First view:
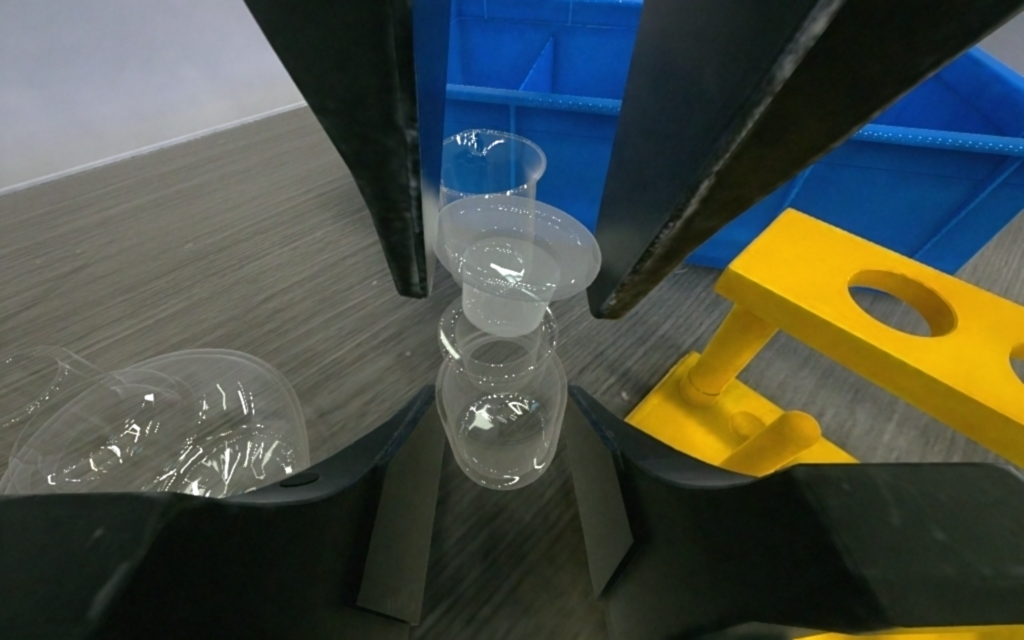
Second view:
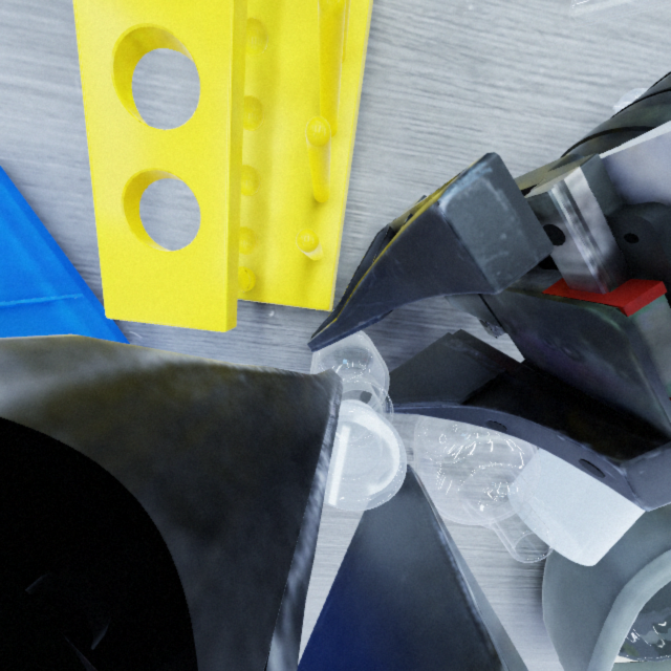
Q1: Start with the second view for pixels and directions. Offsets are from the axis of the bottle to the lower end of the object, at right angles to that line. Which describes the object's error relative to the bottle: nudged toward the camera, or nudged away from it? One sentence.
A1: It's nudged toward the camera.
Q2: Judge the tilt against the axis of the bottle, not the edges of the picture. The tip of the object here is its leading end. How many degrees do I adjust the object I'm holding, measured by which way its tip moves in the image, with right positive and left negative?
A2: -12°
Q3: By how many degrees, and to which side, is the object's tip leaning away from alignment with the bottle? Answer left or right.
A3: 12 degrees, right
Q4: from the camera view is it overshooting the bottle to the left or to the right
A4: to the left
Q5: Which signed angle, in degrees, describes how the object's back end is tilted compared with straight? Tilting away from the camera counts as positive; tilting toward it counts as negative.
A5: -6°
